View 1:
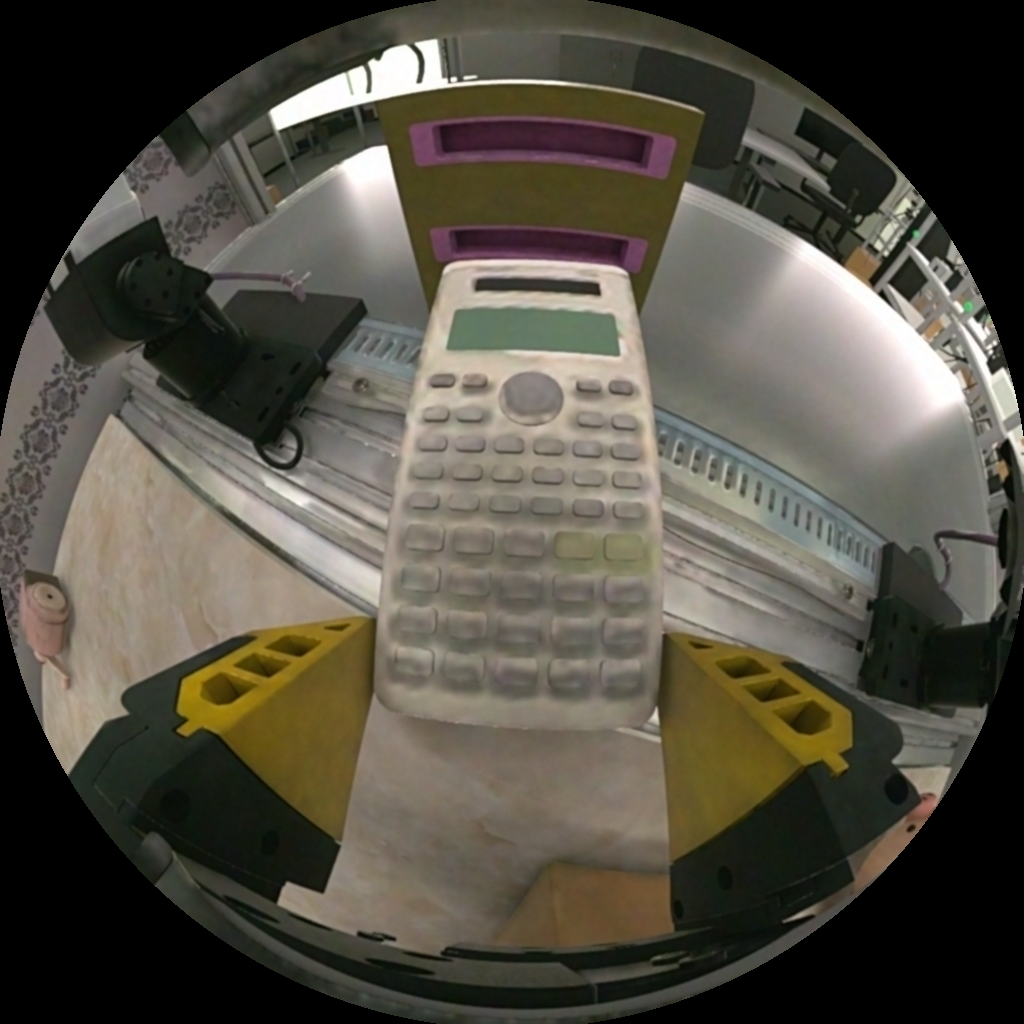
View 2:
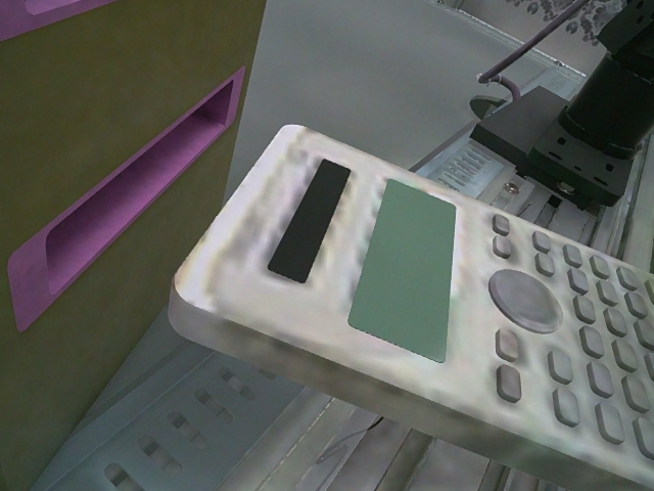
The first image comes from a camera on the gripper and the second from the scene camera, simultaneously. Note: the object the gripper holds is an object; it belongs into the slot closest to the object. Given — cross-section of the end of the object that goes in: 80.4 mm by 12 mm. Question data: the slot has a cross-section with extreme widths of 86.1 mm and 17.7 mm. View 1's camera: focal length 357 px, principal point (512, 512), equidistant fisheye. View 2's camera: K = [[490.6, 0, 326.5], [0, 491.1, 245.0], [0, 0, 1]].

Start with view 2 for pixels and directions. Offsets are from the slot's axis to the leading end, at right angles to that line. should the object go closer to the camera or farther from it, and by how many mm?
closer to the camera, 0.8 mm

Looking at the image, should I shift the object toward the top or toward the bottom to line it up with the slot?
Shift it toward the top of the image.
